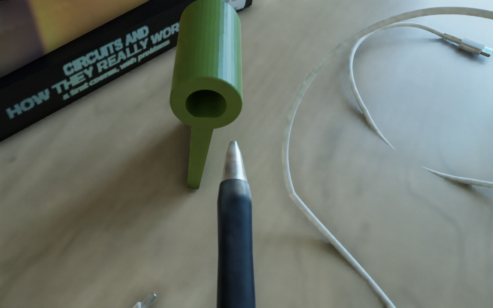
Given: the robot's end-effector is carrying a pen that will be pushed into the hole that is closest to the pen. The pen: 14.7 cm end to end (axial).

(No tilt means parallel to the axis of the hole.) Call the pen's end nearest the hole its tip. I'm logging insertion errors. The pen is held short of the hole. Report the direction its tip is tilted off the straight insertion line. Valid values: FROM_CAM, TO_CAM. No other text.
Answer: TO_CAM
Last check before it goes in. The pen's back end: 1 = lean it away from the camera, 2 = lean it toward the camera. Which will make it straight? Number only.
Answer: 2
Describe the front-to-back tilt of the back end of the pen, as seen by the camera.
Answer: Leaning away from the camera
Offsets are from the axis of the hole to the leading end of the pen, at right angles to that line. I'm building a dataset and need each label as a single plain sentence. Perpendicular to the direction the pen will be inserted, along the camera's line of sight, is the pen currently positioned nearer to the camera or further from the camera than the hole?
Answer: It is positioned nearer to the camera.
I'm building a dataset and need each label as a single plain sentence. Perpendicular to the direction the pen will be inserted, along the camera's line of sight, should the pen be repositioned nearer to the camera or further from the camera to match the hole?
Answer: It should be repositioned further from the camera.
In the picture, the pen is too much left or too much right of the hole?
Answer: Too much right
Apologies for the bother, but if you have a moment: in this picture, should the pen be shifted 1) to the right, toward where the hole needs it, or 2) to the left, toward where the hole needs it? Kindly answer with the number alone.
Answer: 2
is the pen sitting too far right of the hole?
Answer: yes
